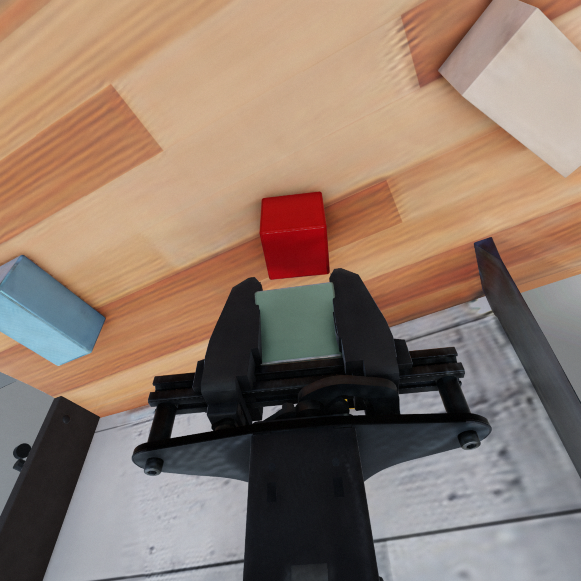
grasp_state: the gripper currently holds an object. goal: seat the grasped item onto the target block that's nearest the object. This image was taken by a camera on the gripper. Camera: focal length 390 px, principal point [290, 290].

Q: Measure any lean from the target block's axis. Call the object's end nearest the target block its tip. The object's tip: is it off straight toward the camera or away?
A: Toward, by 18°.
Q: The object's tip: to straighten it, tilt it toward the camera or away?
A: Away, by 18°.
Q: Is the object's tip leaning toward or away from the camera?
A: It's leaning toward the camera.
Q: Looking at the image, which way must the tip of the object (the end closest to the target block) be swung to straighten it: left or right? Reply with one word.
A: right
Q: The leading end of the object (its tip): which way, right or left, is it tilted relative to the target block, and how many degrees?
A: Left, 2°
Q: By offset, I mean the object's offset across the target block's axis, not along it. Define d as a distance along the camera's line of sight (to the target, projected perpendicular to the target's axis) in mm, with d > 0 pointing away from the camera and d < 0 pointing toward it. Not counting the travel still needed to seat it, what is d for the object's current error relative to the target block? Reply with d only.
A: -2.0
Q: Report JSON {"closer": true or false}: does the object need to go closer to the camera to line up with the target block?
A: {"closer": false}
